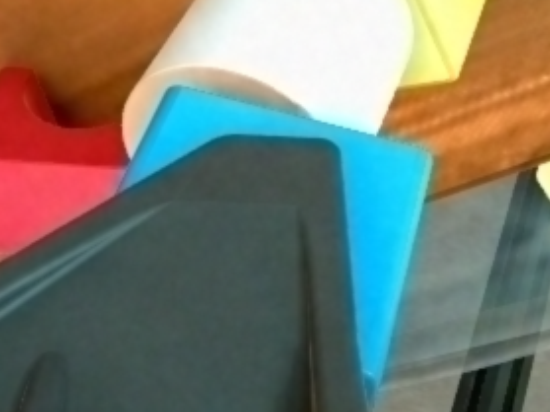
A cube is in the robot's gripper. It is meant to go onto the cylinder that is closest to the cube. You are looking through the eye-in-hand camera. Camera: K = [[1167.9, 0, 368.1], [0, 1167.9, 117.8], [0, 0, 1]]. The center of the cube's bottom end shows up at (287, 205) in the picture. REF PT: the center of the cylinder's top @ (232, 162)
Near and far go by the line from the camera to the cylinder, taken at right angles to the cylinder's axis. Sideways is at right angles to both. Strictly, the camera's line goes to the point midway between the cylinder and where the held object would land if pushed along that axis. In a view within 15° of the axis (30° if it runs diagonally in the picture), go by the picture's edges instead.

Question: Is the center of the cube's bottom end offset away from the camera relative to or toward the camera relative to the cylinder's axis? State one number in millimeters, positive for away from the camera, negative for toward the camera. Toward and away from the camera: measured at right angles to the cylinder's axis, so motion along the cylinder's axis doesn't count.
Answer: -4
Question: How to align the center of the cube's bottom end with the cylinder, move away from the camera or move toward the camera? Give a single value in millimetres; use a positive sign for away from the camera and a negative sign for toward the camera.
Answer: 4
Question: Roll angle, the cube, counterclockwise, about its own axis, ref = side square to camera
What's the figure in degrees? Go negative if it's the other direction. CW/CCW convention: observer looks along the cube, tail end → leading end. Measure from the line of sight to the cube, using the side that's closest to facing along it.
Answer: 7
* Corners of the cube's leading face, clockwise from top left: (166, 79), (437, 147), (391, 314), (160, 254)
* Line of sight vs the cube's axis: 49 degrees
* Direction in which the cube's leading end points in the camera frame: [0.20, -0.66, 0.72]
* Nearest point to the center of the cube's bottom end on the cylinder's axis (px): (215, 194)
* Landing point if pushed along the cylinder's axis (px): (303, 172)
